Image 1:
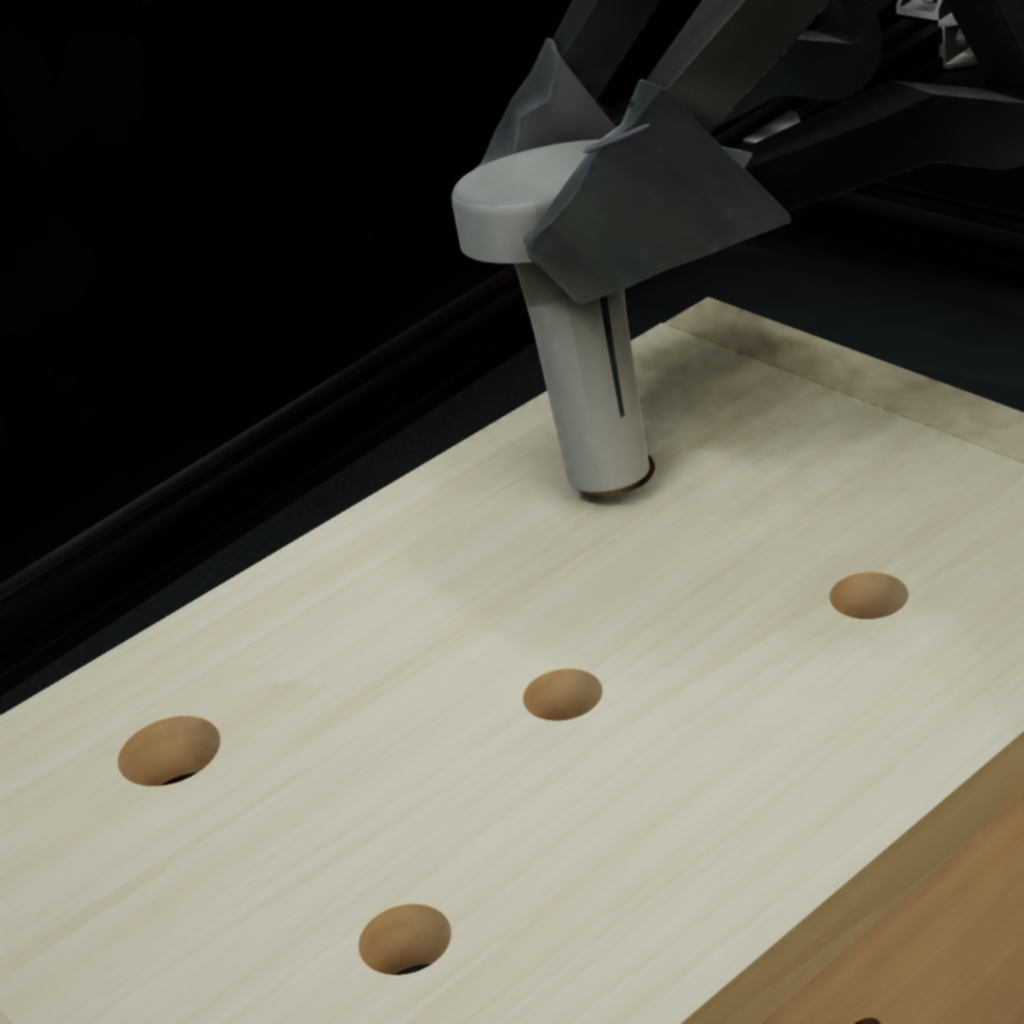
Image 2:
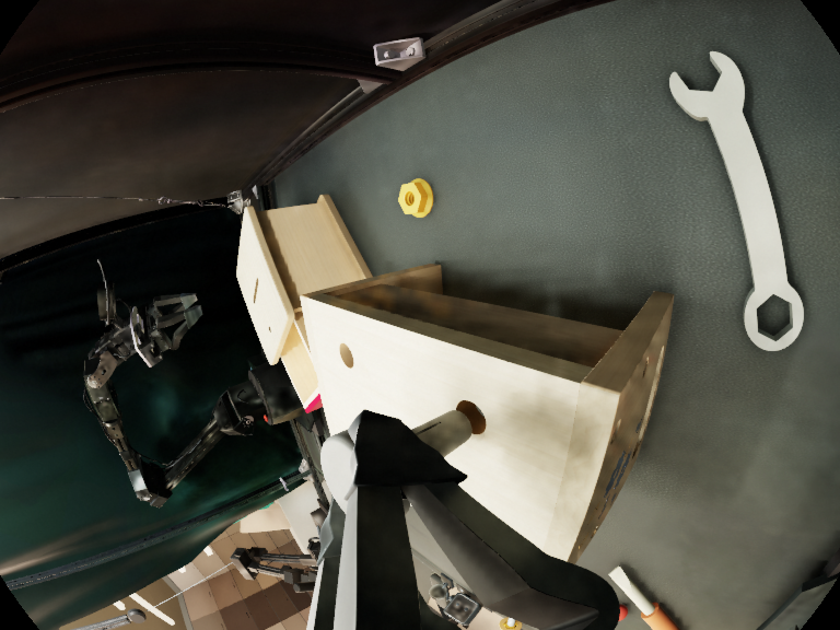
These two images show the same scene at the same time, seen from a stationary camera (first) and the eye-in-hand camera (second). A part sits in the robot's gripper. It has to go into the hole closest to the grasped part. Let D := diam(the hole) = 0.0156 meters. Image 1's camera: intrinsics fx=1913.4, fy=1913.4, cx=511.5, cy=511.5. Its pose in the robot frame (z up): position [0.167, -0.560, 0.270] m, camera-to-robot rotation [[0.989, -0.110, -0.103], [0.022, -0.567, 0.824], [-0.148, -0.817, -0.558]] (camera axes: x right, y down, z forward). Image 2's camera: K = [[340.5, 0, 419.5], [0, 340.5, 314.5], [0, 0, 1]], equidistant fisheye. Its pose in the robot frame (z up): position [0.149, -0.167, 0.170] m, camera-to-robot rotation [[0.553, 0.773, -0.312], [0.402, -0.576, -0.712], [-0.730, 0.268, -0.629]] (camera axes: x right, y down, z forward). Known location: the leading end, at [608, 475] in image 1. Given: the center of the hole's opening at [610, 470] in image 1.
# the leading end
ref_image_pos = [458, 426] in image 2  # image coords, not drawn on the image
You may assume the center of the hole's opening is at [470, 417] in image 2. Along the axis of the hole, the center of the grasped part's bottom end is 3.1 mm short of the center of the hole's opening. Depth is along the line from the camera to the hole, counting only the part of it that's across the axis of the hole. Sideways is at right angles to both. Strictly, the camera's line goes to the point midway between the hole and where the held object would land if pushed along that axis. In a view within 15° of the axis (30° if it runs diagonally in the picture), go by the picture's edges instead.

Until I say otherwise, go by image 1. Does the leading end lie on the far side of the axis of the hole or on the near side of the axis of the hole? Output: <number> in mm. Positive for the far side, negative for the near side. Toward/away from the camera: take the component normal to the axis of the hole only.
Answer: -6.0
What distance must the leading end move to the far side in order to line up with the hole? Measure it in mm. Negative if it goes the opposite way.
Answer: 6.0
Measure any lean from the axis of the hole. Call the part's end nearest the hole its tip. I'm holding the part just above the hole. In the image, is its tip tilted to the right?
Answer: Yes
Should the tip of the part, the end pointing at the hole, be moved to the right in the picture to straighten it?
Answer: No
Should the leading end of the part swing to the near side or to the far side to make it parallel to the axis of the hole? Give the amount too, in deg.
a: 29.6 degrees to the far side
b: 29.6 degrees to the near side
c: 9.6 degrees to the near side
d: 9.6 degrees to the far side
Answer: d
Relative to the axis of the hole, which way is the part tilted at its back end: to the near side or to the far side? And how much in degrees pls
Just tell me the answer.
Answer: far side, 9.6 degrees
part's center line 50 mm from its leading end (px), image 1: [556, 198]
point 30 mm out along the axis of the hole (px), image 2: [415, 455]
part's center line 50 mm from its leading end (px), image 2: [361, 480]
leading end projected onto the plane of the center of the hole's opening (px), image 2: [462, 422]
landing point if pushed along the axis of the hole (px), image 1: [610, 489]
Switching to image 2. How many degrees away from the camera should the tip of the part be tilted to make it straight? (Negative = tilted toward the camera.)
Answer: -9.5°
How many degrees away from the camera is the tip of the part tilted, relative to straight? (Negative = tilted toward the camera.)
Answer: 9.5°
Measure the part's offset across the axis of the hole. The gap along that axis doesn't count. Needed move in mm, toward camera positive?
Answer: 6.1 mm
